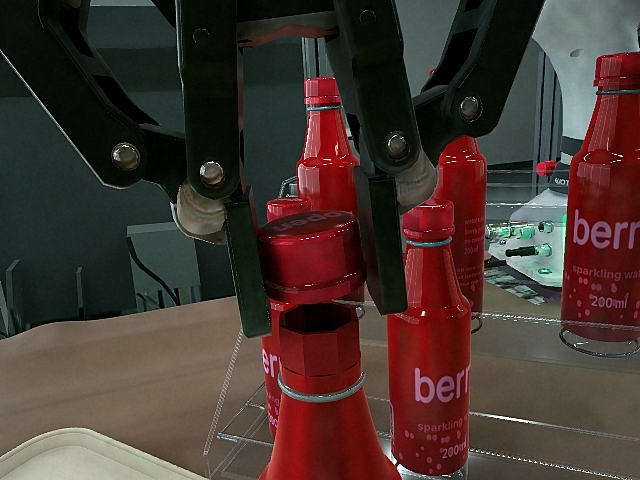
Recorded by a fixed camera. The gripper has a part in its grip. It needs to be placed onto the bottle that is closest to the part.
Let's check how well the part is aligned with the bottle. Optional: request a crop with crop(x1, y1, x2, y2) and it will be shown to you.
crop(240, 240, 410, 410)
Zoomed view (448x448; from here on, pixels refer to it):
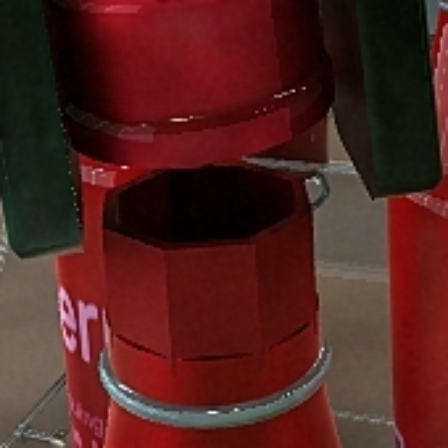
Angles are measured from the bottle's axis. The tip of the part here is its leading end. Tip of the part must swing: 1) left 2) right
1
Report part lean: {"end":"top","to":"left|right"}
{"end":"top","to":"left"}
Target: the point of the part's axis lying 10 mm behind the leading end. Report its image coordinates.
(185, 20)
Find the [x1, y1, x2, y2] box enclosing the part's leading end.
[63, 59, 334, 167]
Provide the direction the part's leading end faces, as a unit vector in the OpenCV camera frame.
[0.14, 0.95, 0.29]
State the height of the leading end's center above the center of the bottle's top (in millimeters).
11.0
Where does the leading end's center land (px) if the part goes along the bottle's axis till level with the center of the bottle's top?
(205, 203)
